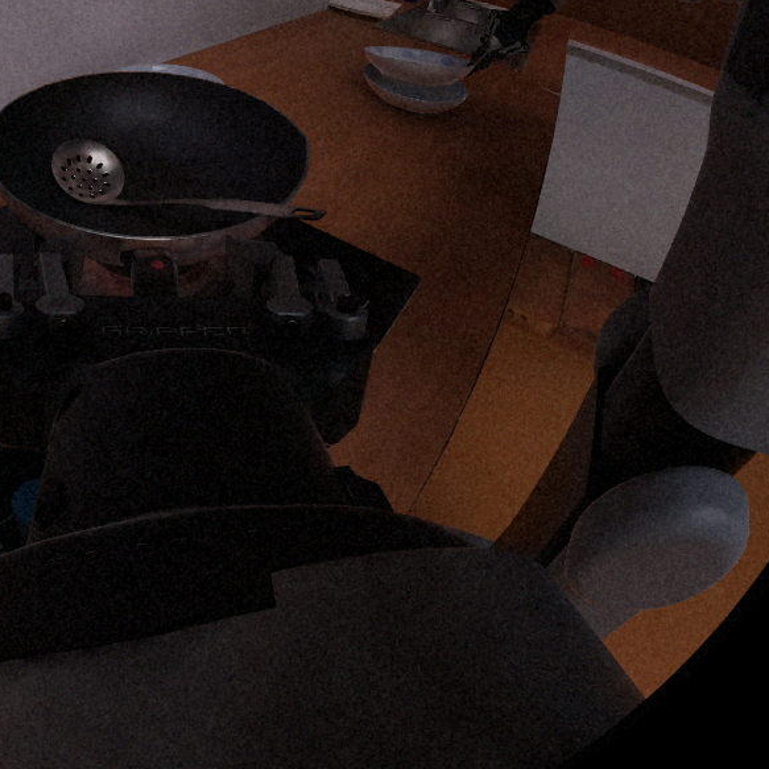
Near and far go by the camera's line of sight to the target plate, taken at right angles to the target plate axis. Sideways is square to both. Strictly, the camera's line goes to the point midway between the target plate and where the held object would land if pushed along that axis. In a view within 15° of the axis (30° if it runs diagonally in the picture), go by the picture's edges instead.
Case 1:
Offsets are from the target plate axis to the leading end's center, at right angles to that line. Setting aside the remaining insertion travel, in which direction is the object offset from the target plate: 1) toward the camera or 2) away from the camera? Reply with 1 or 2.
1
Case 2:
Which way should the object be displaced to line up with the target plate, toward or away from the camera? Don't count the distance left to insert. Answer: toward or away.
away
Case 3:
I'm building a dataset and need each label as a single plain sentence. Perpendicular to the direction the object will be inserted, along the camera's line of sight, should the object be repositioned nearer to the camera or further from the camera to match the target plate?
It should be repositioned further from the camera.
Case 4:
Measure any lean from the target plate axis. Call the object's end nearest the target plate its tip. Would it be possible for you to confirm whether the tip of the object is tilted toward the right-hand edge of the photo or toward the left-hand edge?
It is tilted toward the right-hand edge.
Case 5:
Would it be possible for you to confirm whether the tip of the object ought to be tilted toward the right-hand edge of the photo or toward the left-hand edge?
It ought to be tilted toward the left-hand edge.
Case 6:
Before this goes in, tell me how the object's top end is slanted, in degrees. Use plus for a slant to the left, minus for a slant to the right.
+5°
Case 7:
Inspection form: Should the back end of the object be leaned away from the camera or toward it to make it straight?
The back end should be leaned 9° toward the camera.
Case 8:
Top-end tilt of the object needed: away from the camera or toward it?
The top end needs tilting 9° toward the camera.
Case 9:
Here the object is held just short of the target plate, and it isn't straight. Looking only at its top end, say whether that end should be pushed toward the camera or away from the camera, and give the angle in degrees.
Toward the camera, 9°
